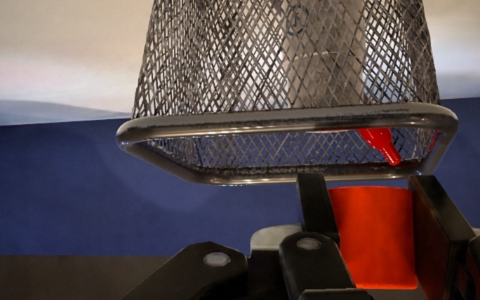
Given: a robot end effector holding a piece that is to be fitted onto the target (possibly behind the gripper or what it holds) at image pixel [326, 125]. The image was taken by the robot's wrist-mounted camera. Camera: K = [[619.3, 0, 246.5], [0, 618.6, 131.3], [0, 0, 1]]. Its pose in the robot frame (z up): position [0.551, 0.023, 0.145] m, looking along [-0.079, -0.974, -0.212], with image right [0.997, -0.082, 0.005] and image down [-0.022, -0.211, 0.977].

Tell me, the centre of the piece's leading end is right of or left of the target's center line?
Right
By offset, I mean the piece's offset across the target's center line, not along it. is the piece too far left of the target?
no
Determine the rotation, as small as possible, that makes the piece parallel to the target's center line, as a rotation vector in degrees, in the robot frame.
[2, 1, 0]
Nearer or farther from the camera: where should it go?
farther
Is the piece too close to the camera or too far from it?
Too close
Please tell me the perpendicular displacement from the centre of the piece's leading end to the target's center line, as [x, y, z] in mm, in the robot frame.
[-8.4, -17.8, 0.0]
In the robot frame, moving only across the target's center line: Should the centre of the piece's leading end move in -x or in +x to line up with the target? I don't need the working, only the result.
-x
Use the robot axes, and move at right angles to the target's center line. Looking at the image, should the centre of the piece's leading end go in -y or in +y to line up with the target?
-y
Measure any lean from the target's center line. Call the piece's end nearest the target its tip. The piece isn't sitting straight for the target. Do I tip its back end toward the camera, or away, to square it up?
Away
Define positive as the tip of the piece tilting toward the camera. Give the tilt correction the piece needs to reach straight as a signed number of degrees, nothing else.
1.8
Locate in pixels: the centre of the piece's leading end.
(362, 193)
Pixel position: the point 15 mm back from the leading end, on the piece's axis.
(364, 249)
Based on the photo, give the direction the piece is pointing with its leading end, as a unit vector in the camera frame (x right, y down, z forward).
[0.01, -0.97, 0.24]
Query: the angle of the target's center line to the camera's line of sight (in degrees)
77.3°
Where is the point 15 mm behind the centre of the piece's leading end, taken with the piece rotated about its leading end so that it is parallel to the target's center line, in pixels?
(365, 249)
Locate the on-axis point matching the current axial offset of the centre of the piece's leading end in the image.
(328, 200)
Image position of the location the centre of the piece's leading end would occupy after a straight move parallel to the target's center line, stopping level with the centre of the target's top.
(358, 110)
